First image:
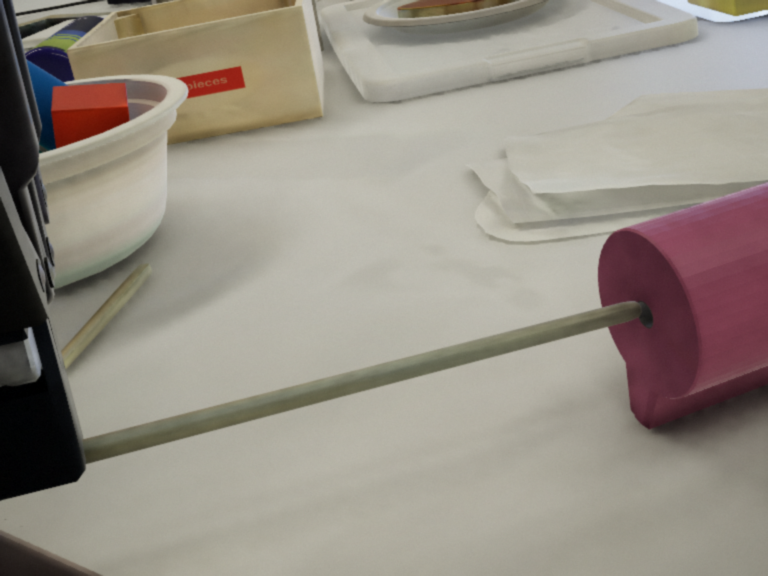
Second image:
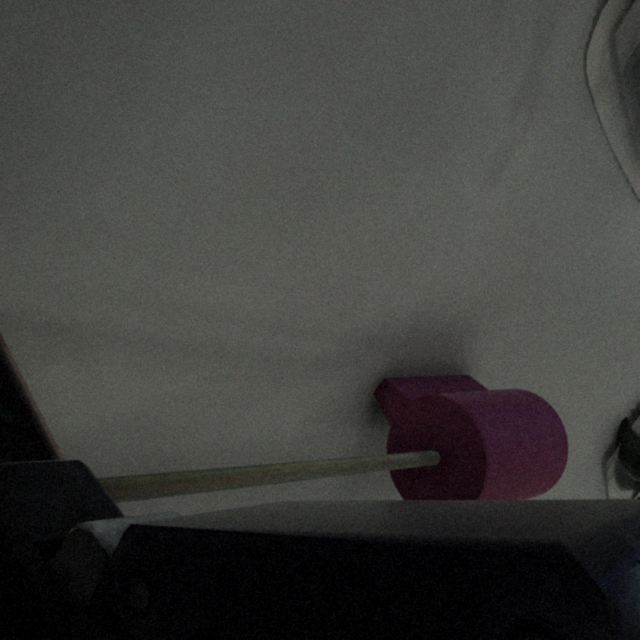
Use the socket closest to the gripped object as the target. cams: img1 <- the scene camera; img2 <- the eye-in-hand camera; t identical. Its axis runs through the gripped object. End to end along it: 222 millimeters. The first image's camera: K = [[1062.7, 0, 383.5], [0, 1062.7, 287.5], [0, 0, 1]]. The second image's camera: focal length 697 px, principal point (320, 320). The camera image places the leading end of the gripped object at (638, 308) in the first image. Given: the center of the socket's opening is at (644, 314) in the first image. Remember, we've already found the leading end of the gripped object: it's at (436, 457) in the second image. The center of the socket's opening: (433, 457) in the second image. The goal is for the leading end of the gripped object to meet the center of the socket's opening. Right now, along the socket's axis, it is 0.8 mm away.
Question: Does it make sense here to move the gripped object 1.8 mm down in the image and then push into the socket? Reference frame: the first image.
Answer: No. Tilt the gripped object's tail end 4 deg down in the image and 3 deg towards the camera, pivoting on its leading end. Then make that move, and slide it straight in.
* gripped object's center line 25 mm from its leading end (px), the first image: (538, 334)
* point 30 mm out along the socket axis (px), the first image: (529, 354)
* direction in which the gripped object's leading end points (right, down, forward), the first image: [0.95, -0.23, 0.20]
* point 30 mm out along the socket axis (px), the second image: (372, 467)
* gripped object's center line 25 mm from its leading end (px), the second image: (390, 461)
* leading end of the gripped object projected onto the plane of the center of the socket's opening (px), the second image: (437, 457)
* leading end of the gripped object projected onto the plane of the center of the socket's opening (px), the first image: (641, 307)

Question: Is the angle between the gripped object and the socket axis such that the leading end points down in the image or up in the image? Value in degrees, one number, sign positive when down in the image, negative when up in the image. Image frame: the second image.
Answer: 2

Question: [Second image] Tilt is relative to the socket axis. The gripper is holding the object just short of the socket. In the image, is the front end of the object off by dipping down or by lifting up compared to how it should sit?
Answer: down
